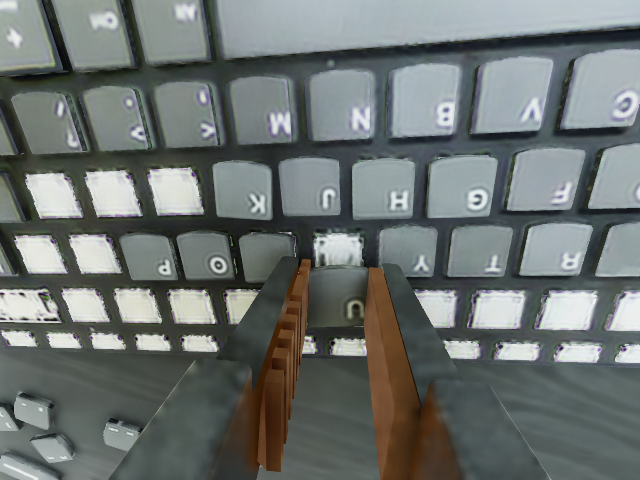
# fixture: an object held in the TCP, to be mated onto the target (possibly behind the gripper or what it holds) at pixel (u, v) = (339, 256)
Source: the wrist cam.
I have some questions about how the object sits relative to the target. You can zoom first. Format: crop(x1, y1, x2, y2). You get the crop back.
crop(270, 210, 400, 340)
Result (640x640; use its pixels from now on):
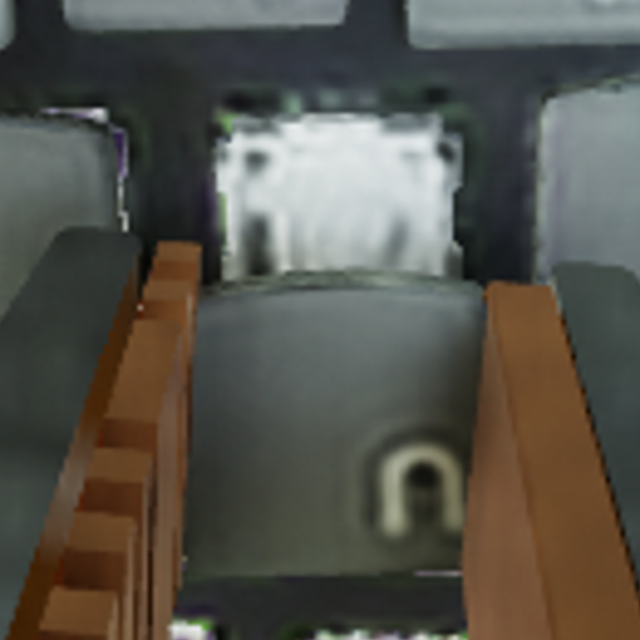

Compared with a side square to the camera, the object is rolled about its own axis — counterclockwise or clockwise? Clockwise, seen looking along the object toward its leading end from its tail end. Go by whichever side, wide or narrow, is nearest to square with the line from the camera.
counterclockwise

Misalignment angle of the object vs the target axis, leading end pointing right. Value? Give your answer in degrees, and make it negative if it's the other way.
-1

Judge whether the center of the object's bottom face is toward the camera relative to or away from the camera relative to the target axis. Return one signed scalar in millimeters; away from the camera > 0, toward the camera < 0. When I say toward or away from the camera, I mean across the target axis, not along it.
3

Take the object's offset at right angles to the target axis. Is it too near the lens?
No

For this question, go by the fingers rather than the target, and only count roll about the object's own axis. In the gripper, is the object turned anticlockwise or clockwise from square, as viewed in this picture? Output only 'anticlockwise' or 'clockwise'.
anticlockwise
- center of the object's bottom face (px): (333, 415)
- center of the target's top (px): (339, 230)
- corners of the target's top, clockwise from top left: (212, 124), (461, 119), (461, 333), (227, 333)
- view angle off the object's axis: 27 degrees
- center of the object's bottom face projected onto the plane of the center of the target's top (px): (343, 276)
